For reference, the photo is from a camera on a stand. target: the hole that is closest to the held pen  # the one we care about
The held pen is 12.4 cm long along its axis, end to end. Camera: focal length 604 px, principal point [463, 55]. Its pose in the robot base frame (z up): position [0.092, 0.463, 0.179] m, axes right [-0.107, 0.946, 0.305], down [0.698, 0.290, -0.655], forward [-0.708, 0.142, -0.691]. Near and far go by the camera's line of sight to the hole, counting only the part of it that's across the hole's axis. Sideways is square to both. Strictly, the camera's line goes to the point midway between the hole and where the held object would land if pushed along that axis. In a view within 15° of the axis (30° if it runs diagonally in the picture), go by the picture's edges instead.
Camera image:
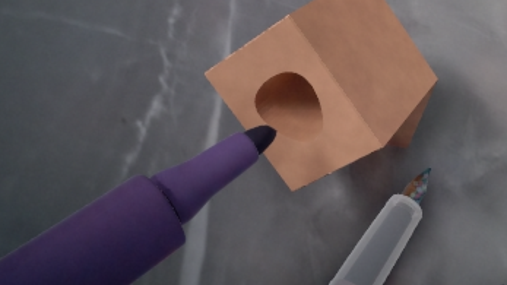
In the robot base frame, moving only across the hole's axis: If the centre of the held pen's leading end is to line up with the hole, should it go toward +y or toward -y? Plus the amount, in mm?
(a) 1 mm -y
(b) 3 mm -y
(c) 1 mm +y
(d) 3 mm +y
b
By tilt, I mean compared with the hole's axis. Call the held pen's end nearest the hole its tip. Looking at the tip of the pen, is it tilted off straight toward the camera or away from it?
Toward
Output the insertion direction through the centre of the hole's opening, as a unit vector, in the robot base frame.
[-0.92, 0.29, -0.28]
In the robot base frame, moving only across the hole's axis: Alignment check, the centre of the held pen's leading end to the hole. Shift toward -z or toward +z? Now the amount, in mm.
3 mm -z
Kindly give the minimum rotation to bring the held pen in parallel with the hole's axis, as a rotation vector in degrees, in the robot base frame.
[-9, -15, 13]
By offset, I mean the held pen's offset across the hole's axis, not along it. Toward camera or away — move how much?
4 mm away from the camera.
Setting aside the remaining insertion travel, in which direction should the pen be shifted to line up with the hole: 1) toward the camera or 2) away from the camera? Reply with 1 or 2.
2
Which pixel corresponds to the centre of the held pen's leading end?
[276, 128]
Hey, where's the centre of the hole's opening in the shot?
[290, 107]
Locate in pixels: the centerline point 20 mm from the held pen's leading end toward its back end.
[191, 186]
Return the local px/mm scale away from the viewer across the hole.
3.3
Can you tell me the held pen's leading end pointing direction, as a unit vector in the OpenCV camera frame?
[0.58, -0.46, 0.67]
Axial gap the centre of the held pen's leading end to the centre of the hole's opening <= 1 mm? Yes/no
No
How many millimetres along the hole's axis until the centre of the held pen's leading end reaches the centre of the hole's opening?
11 mm
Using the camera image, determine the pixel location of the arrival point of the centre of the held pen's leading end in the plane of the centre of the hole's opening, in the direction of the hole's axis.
[304, 104]
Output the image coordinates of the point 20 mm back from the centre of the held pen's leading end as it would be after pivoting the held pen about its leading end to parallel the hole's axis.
[213, 181]
